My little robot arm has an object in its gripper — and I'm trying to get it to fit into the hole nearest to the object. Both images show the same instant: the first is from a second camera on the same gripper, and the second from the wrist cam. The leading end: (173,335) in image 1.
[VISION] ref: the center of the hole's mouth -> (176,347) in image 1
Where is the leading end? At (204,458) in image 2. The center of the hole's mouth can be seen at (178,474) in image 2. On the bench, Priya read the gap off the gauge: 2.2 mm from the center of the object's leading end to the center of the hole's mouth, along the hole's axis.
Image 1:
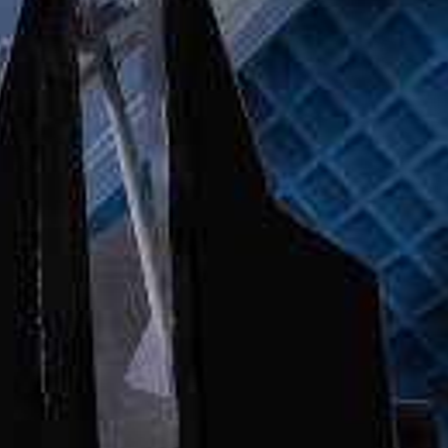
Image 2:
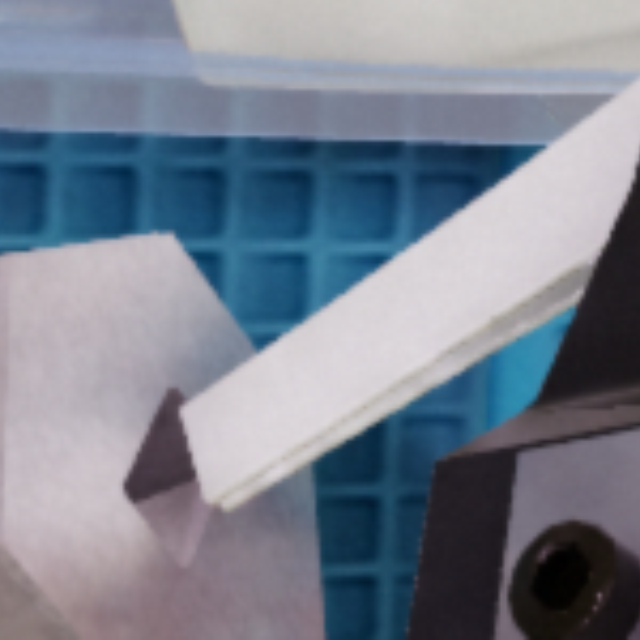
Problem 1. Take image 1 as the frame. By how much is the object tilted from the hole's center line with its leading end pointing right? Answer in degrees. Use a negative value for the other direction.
1.7
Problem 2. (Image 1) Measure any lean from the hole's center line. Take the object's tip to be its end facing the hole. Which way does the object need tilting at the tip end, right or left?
Left
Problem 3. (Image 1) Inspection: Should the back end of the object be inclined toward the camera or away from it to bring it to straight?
The back end should be inclined 11.6° toward the camera.
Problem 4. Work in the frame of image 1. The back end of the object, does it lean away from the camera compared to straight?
Yes
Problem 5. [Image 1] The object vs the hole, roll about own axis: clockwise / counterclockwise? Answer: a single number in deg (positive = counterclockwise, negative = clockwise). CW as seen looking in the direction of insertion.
32.9
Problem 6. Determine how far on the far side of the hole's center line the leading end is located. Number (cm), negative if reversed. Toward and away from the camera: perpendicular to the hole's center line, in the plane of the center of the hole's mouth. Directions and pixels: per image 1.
0.02
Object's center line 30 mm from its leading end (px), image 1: (137,97)
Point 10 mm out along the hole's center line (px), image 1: (171,294)
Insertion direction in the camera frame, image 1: [0.14, 0.57, 0.81]
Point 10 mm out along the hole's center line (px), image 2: (309,421)
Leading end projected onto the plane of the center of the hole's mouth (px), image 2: (177,470)
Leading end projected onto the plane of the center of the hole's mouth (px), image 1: (174,346)
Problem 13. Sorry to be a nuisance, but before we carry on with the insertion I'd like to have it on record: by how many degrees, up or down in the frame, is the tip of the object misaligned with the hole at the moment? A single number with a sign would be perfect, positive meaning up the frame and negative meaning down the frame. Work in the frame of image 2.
-10.4°
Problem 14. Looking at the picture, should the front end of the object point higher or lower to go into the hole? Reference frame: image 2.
higher
